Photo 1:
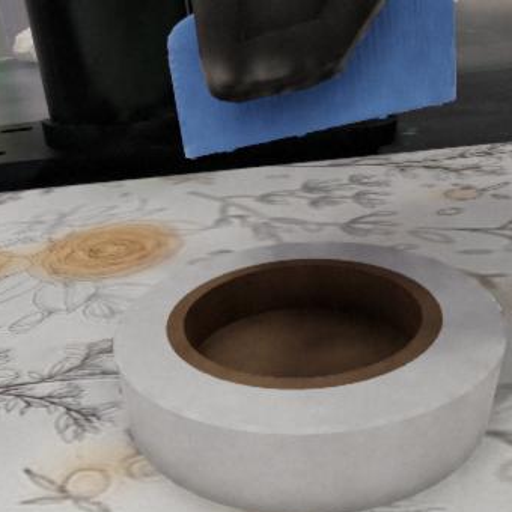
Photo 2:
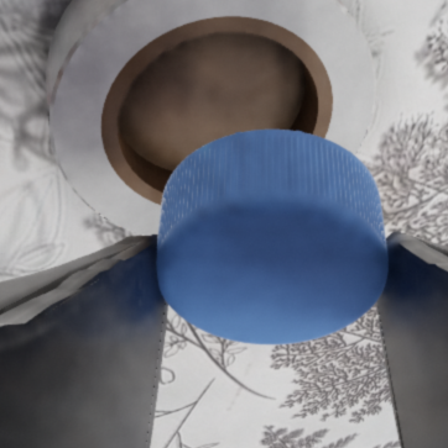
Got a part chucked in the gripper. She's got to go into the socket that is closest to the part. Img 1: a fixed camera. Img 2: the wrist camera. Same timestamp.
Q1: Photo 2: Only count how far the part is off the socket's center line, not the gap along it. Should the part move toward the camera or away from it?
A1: away

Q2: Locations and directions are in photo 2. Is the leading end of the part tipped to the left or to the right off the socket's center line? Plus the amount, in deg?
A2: Right, 14 degrees

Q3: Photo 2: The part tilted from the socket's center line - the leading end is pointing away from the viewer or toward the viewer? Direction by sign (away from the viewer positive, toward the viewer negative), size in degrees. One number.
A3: -1
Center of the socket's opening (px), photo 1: (298,313)
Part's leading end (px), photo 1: (314,132)
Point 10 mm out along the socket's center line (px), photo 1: (298,250)
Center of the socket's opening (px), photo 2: (220,123)
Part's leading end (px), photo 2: (271,209)
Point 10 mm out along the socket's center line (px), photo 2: (232,157)
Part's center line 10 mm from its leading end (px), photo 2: (271,261)
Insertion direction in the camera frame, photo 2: [-0.25, -0.63, 0.74]
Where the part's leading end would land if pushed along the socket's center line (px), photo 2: (234,113)
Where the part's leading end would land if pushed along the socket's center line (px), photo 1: (312,319)
